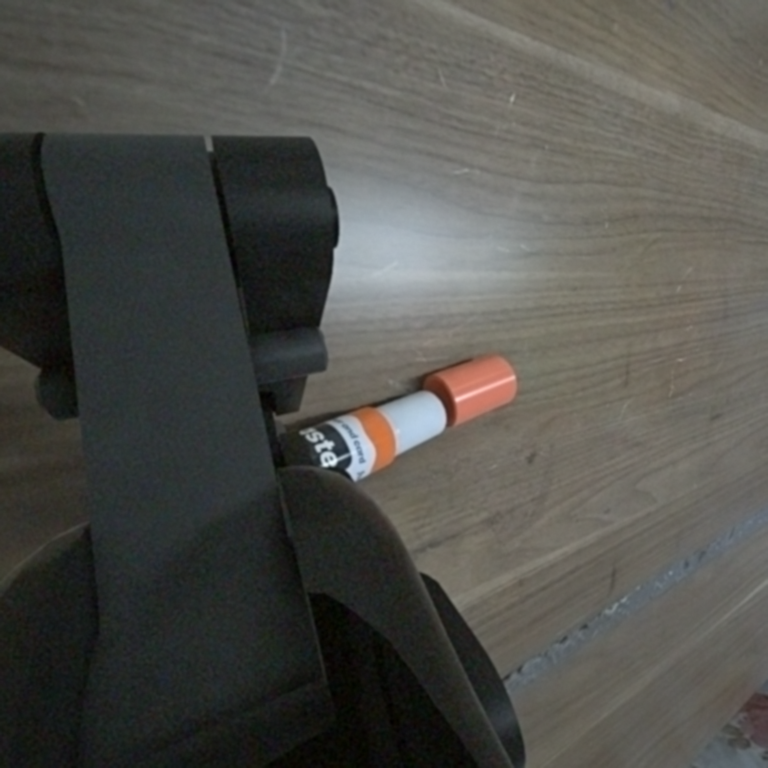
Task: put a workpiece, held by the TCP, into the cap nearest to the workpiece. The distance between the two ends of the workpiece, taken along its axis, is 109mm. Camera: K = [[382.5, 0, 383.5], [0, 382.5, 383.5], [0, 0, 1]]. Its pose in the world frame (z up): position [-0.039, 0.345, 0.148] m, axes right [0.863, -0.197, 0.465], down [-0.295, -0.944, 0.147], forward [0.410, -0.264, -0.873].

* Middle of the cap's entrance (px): (438, 401)
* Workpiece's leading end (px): (428, 413)
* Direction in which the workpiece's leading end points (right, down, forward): [0.73, -0.24, 0.64]
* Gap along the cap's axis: 6.0 mm
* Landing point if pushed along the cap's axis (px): (438, 408)
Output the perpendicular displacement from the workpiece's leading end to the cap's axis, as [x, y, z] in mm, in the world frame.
[0.0, 3.6, 1.0]
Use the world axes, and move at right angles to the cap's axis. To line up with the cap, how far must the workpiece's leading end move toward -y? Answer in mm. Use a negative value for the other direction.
-3.6
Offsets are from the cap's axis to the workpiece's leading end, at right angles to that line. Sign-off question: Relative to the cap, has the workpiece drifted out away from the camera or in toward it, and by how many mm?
Out away from the camera, 2.4 mm
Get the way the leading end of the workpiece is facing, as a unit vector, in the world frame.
[0.96, -0.09, -0.25]
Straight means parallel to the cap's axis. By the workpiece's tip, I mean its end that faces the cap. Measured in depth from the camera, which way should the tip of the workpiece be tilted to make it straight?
Toward the camera
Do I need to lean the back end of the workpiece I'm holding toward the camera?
No.
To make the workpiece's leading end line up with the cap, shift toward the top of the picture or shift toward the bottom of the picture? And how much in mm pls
Up, 2.9 mm
